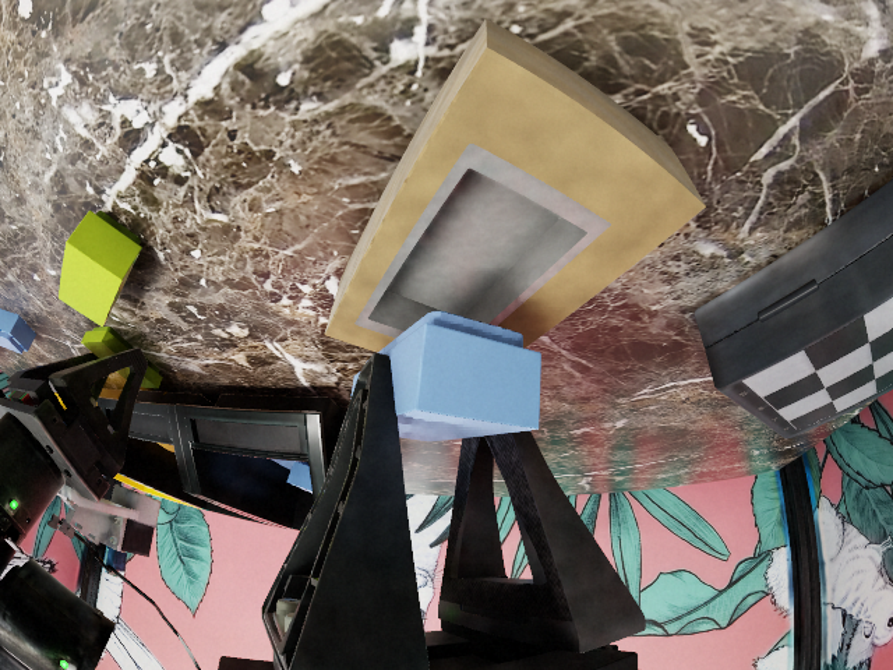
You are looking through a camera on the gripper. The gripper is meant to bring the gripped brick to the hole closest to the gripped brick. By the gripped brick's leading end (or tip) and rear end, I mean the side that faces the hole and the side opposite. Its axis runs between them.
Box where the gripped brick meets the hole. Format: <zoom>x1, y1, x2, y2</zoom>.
<zoom>250, 30, 680, 460</zoom>
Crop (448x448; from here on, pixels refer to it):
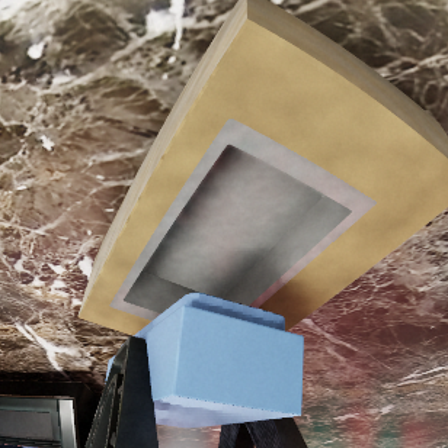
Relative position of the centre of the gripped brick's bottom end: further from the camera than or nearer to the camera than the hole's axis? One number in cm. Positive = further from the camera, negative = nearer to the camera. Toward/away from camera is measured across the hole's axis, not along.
1.76
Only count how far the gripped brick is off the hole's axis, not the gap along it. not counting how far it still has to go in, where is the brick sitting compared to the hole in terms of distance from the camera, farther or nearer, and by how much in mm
farther, 17.6 mm
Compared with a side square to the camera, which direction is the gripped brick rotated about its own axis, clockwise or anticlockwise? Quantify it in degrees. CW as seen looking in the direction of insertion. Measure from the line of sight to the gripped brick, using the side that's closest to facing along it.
23° clockwise
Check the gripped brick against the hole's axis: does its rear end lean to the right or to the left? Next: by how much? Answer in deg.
0°
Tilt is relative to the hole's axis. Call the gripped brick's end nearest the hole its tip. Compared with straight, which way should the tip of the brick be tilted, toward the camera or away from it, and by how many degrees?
Away from the camera, 14°
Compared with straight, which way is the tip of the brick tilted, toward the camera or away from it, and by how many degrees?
Toward the camera, 14°
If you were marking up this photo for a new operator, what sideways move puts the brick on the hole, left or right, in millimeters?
Right, 6.7 mm
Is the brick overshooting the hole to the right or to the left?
left
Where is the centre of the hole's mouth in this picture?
(222, 260)
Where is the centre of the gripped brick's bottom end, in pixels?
(190, 334)
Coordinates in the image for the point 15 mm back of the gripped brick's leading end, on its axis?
(185, 385)
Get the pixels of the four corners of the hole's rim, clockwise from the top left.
(228, 143), (353, 211), (217, 333), (122, 300)
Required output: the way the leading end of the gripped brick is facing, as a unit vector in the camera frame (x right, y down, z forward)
[0.09, -0.94, 0.34]
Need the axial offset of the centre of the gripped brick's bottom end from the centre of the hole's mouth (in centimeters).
1.32
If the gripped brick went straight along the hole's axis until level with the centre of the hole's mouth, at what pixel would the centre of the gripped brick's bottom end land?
(194, 297)
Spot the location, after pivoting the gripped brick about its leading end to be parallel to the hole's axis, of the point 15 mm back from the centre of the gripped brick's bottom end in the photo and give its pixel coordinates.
(185, 381)
